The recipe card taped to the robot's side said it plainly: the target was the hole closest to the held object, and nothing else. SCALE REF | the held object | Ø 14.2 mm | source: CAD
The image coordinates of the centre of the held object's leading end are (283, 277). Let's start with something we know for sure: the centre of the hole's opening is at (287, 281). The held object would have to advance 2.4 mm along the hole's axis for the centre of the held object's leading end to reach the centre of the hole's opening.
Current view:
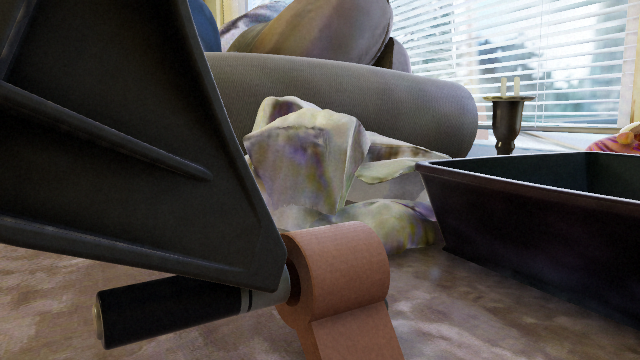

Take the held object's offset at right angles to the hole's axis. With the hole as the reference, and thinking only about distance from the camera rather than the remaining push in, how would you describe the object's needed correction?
Further from the camera
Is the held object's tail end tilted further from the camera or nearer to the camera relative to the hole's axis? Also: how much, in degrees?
0°
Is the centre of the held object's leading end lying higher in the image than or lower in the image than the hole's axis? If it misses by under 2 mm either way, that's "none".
none
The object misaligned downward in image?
No
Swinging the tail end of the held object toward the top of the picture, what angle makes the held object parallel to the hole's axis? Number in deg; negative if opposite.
1
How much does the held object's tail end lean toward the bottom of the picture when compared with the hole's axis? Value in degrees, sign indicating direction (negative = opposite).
1
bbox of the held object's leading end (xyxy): [272, 254, 294, 301]
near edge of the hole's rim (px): (299, 278)
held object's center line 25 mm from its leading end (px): (200, 297)
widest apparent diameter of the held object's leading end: 48 px
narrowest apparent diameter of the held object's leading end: 21 px
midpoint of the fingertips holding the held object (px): (267, 266)
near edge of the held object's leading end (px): (293, 275)
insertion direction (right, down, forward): [0.84, -0.08, 0.54]
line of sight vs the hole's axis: 63°
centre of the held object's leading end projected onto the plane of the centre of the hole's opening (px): (290, 276)
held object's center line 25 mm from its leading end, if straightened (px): (200, 296)
